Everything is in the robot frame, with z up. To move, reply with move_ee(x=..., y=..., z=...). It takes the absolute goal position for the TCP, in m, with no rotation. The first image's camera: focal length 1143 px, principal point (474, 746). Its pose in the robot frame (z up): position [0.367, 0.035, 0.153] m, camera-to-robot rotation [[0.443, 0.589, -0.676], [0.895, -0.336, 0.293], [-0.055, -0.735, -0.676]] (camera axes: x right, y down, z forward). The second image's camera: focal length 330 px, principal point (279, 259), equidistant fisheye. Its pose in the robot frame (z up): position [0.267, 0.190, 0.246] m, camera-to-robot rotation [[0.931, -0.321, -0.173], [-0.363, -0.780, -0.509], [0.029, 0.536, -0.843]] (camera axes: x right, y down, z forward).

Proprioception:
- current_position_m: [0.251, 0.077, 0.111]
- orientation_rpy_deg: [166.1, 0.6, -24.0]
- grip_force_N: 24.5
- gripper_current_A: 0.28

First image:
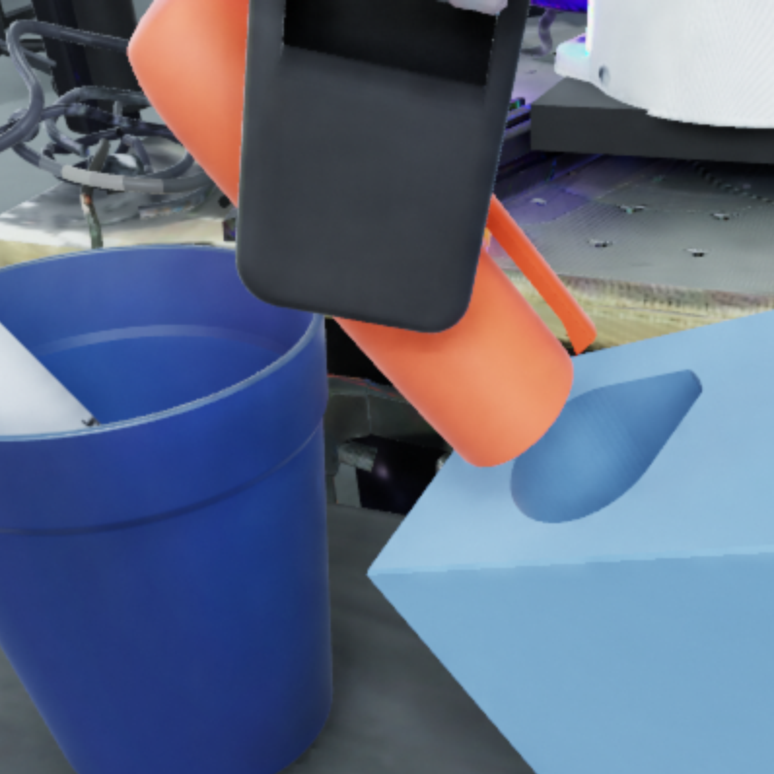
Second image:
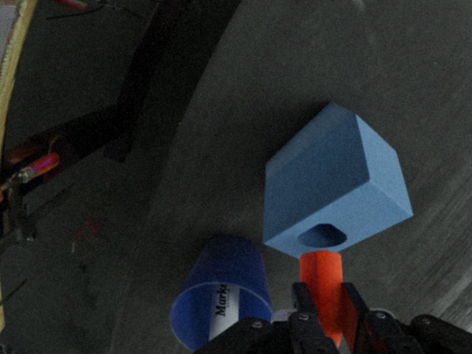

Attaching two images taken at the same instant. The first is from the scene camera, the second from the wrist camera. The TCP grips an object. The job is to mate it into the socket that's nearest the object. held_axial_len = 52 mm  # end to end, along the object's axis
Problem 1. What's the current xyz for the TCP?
[0.251, 0.077, 0.111]
